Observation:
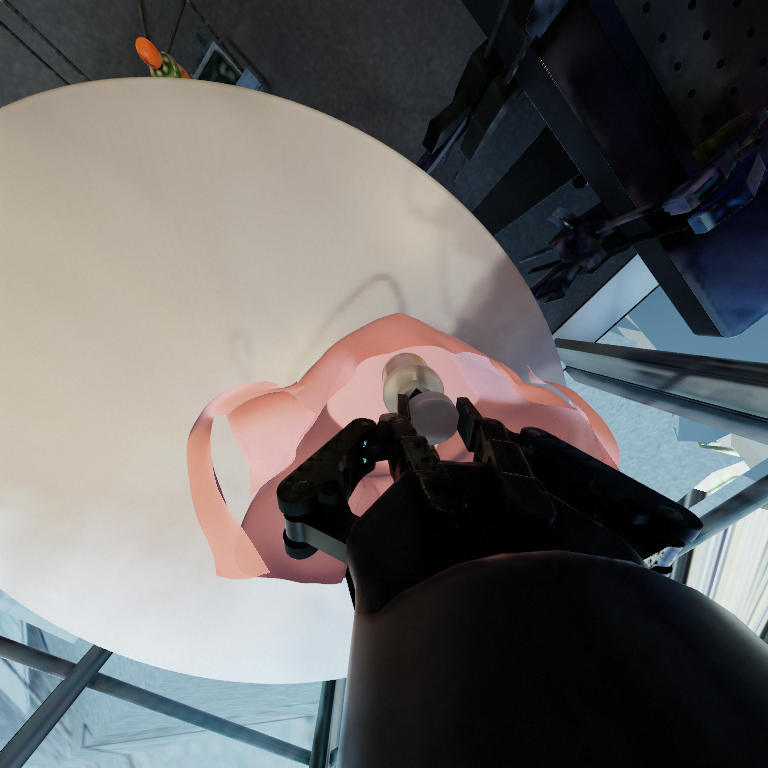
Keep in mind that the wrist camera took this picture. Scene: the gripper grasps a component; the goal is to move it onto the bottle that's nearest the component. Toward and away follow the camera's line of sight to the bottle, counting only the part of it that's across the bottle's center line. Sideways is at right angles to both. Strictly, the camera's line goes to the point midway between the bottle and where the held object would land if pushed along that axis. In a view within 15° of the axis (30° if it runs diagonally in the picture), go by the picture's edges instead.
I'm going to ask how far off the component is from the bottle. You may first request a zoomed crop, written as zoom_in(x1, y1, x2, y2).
zoom_in(370, 370, 470, 470)
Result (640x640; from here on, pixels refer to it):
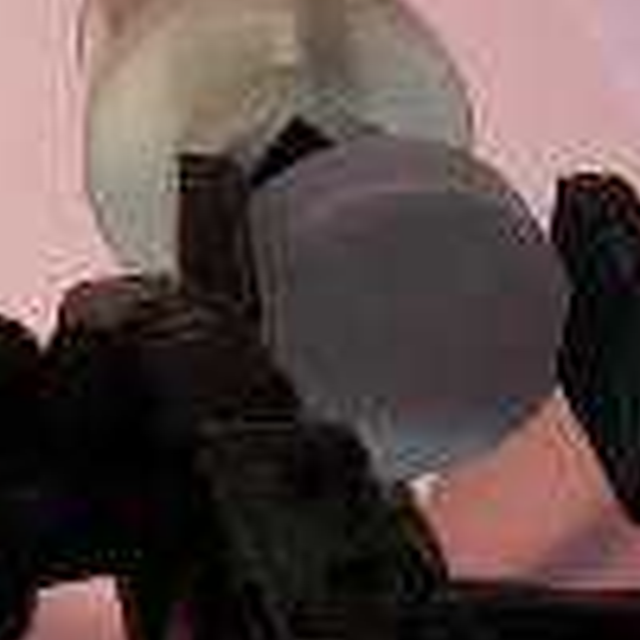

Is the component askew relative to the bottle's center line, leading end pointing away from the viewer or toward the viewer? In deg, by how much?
toward, 7 degrees

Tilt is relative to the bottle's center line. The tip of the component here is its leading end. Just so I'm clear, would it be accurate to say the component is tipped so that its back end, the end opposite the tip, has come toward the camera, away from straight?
No

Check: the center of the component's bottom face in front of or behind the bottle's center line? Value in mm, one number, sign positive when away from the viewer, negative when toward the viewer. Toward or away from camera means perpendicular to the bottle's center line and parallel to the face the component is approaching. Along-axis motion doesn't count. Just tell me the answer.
6

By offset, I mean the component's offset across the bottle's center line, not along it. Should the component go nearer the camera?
Yes

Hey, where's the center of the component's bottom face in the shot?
x=377, y=283

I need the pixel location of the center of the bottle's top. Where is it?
x=309, y=228

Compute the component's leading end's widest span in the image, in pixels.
333 px

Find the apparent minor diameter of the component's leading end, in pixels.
274 px

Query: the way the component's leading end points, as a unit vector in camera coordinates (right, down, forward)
[-0.03, -0.42, 0.91]

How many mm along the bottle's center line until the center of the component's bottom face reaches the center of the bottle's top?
9 mm

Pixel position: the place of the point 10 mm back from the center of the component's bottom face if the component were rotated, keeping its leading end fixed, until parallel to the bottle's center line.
x=396, y=321

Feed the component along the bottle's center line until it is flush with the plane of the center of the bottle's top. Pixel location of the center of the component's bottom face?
x=361, y=251
